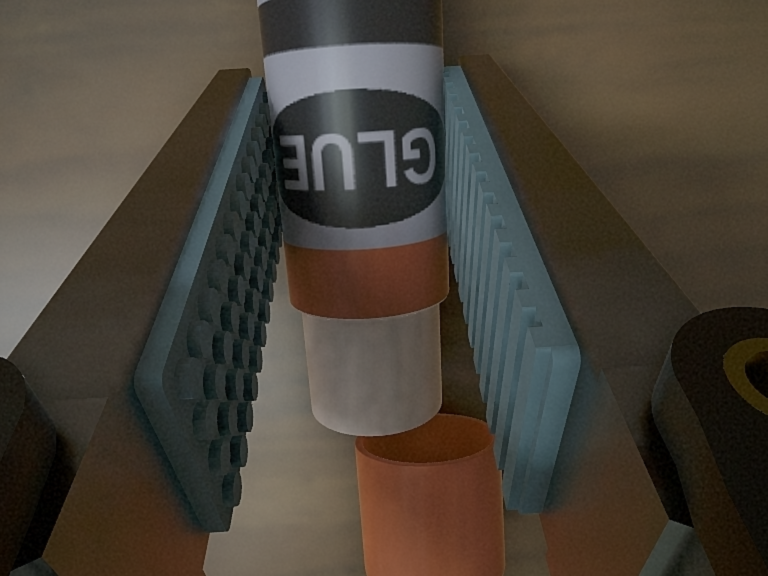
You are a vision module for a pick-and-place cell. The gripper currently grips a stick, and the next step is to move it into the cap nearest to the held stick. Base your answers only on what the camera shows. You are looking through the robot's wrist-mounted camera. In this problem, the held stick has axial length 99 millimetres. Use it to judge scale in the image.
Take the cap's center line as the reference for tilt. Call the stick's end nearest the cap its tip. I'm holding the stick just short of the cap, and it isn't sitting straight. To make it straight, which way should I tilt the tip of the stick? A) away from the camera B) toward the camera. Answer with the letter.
B
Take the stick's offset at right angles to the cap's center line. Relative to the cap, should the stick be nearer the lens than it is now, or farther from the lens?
Farther
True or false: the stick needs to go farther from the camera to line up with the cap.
True
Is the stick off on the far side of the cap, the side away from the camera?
No
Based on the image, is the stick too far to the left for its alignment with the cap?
Yes
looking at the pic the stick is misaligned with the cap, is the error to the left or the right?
to the left
